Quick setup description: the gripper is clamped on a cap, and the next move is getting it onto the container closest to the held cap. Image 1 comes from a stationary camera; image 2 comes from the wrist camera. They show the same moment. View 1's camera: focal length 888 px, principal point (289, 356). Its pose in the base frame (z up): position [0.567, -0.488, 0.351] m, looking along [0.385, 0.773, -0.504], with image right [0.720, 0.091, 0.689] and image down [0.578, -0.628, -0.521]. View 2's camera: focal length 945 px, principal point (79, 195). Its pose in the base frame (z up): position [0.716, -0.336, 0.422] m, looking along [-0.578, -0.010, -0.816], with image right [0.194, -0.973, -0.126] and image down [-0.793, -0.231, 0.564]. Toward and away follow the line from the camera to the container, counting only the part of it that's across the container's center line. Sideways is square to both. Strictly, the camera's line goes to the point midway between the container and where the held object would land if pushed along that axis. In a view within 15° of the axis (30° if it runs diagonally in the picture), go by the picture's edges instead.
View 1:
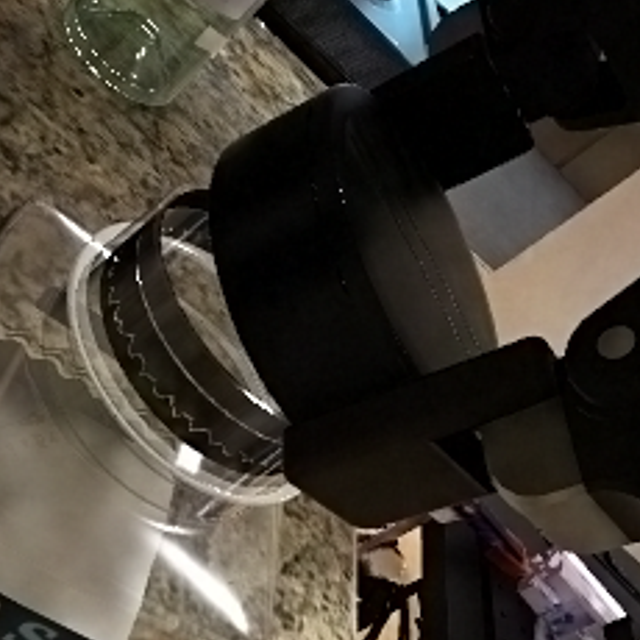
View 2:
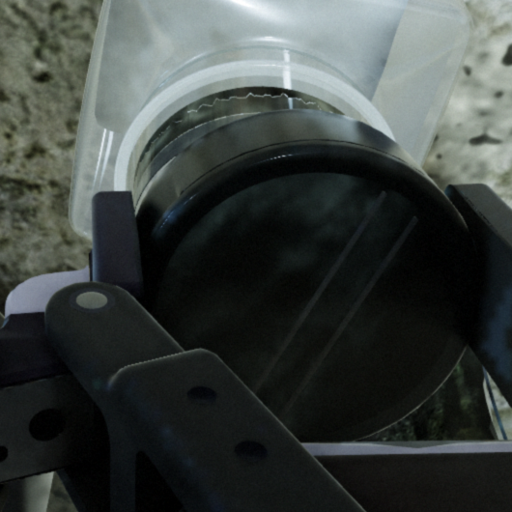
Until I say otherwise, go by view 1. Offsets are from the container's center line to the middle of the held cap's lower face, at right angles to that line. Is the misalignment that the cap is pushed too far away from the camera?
No

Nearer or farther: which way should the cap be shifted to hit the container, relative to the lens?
Farther

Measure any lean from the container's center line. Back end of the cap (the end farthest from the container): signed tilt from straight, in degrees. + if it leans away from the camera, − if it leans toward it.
2°

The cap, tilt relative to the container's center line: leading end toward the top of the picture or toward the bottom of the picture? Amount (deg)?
14° up

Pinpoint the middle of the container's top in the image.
(274, 303)

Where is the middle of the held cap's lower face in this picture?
(315, 302)

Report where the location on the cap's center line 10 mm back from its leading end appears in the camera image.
(371, 278)

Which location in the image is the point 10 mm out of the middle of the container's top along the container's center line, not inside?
(317, 268)

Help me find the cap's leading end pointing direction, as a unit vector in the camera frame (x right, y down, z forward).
[-0.83, 0.34, 0.45]

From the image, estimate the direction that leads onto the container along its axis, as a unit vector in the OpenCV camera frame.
[-0.69, 0.52, 0.50]

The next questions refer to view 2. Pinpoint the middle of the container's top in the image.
(256, 238)

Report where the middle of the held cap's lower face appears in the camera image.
(283, 257)

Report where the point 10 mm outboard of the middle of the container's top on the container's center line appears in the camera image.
(258, 272)

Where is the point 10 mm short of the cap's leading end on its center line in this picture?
(294, 283)

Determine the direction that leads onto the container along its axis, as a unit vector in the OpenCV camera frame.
[0.13, -0.56, 0.82]

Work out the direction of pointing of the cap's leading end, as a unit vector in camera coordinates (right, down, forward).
[0.02, -0.38, 0.92]

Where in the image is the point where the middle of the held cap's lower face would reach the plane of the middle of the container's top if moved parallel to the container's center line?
(281, 232)

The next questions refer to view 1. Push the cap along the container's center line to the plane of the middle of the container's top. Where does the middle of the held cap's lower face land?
(283, 327)

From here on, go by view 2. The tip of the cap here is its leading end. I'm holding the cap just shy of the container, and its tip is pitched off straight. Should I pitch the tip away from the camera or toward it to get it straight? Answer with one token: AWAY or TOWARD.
TOWARD

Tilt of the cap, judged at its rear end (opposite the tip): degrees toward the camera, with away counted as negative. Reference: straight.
11°
